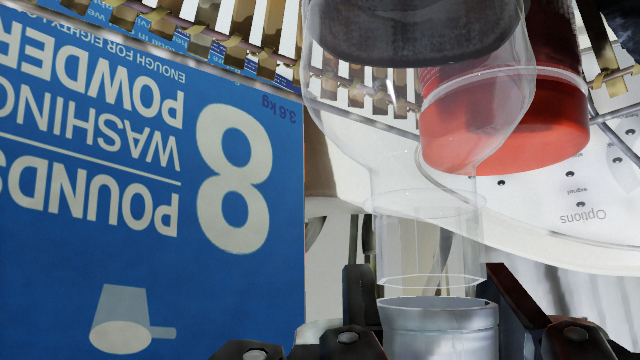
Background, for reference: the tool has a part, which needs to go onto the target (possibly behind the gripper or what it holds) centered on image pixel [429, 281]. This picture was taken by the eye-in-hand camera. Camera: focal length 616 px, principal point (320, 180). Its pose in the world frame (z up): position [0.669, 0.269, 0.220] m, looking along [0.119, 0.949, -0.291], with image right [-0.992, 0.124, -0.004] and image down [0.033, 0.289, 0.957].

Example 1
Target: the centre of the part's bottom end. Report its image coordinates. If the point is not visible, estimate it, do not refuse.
(432, 301)
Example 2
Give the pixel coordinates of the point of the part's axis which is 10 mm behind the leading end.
(433, 343)
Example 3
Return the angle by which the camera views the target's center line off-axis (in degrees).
82.6°
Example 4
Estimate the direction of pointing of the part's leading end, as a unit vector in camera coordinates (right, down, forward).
[0.00, -1.00, 0.09]
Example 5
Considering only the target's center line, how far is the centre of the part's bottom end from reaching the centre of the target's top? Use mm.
4 mm
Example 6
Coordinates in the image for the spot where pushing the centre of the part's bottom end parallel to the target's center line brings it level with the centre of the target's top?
(431, 283)
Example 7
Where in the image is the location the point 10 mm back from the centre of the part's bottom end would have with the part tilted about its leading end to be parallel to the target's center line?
(434, 344)
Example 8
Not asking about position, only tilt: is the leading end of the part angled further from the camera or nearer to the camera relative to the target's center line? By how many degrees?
Nearer, 11.8°
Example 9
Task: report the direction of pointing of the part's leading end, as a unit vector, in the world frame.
[-0.02, -0.21, -0.98]
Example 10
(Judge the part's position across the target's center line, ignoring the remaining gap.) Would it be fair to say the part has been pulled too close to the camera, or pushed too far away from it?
pushed
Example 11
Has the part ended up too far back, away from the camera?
Yes
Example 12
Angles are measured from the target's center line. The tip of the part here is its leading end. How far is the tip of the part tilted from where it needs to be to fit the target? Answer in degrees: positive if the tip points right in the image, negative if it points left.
+1.8°
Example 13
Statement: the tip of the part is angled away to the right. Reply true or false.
true
